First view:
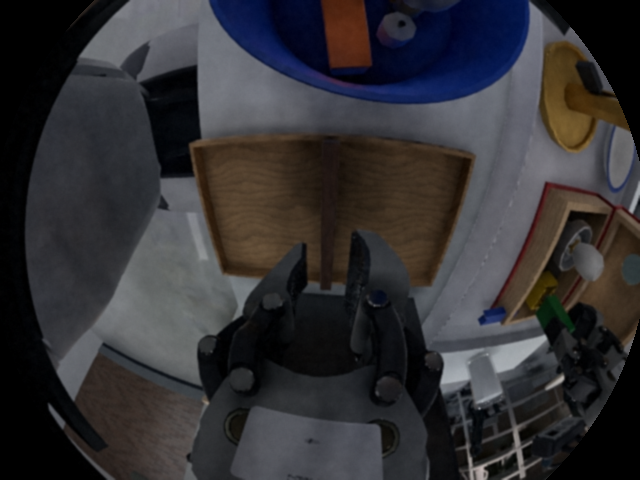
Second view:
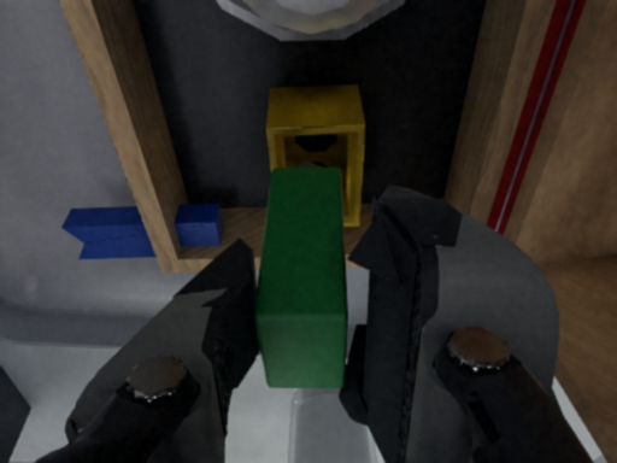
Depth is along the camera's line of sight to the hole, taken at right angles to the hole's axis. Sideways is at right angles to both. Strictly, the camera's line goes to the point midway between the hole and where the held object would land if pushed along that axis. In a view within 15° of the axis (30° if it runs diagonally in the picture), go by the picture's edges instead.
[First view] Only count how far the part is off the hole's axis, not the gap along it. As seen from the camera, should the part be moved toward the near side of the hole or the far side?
far
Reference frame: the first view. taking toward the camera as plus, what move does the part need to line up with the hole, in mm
-1.1 mm
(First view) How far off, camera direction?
1.1 mm too close to the camera.
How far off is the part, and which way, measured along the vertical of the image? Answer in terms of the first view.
3.3 mm toward the bottom
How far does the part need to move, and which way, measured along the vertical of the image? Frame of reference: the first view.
3.3 mm toward the top
